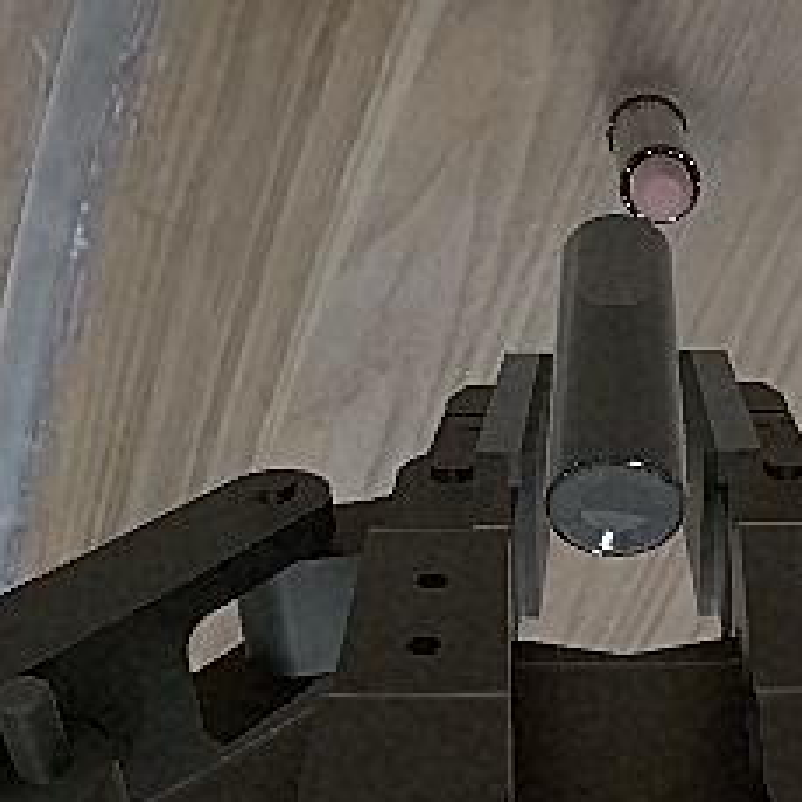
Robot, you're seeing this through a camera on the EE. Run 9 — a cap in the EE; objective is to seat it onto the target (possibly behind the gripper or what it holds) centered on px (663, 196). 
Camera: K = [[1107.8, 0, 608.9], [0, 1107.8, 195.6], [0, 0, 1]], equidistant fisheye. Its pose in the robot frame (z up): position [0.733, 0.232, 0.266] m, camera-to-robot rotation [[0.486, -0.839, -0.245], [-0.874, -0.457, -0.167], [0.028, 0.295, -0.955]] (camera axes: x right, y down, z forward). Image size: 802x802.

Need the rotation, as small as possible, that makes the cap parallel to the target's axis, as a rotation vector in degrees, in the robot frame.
[-5, 12, 0]
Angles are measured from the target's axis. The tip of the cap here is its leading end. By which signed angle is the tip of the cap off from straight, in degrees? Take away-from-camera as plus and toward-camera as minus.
-13°
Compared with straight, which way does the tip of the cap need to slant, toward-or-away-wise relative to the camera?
Away from the camera
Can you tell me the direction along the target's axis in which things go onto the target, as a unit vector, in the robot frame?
[0.00, 0.00, -1.00]
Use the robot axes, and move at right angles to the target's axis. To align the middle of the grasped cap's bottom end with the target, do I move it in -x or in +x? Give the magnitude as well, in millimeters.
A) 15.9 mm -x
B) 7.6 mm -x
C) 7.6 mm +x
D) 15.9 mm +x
C
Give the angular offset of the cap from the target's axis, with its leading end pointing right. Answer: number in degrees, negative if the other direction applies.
4
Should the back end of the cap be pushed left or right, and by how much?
Right, 4°
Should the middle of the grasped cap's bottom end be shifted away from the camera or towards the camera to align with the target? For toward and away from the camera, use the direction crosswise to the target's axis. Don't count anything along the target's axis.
towards
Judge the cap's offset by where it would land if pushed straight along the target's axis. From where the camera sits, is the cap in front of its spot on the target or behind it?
behind
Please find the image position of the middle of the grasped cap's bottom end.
[616, 261]
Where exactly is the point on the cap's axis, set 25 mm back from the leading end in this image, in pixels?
[616, 356]
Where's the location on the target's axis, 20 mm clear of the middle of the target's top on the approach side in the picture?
[671, 231]
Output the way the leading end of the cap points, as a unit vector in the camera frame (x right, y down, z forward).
[0.01, -0.51, 0.86]
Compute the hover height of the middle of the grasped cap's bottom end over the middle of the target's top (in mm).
25.2
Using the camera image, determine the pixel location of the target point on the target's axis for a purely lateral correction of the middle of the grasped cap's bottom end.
[674, 241]
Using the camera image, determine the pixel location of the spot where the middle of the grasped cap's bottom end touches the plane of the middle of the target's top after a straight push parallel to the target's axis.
[612, 214]
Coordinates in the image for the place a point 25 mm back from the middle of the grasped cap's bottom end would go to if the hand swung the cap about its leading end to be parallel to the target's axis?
[622, 322]
